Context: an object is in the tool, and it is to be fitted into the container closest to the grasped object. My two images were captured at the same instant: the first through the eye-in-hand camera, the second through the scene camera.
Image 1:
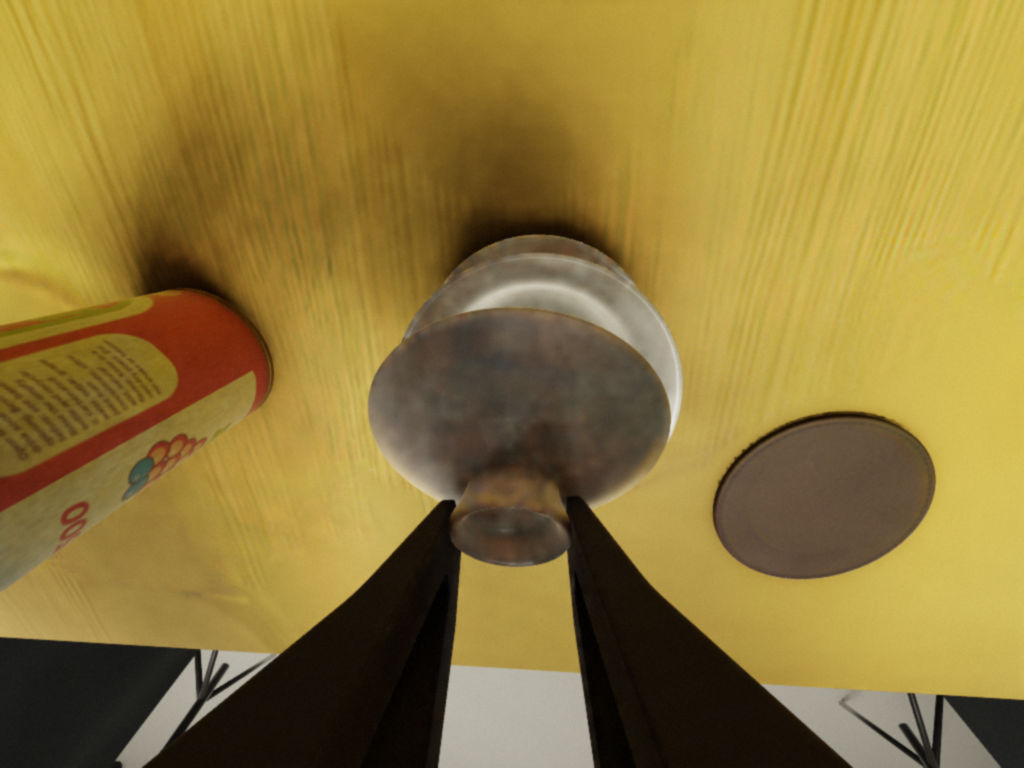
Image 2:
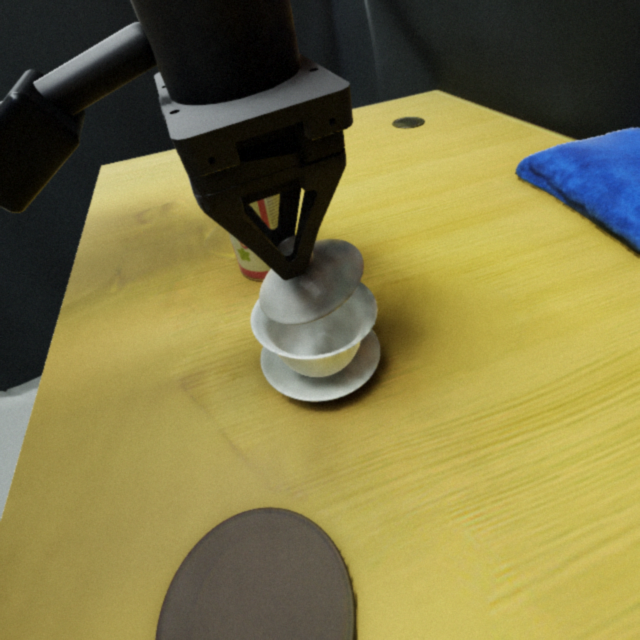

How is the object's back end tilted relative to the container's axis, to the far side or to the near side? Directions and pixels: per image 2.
near side
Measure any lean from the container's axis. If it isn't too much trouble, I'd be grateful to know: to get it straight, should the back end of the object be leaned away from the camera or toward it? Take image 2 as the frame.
Away
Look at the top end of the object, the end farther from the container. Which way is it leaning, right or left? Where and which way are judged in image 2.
Left
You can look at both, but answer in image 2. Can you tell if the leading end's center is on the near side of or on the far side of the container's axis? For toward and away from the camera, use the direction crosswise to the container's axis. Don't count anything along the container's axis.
far side
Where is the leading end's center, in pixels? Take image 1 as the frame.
[516, 433]
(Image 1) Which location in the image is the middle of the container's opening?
[535, 402]
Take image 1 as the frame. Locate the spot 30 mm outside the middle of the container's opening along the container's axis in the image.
[533, 457]
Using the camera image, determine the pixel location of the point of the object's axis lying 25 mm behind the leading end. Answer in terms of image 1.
[510, 522]
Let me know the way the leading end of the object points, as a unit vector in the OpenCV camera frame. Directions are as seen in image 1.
[0.06, -0.66, 0.75]
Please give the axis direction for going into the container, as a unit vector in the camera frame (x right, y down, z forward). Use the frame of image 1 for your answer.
[0.07, -0.40, 0.91]
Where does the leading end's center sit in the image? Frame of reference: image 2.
[310, 280]
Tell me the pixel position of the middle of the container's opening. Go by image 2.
[313, 310]
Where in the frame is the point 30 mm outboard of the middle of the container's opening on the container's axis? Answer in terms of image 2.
[307, 275]
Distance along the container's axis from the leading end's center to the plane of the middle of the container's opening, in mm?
22.3 mm
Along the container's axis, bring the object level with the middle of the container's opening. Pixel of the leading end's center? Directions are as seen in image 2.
[314, 305]
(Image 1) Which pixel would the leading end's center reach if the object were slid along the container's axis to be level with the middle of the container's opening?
[521, 396]
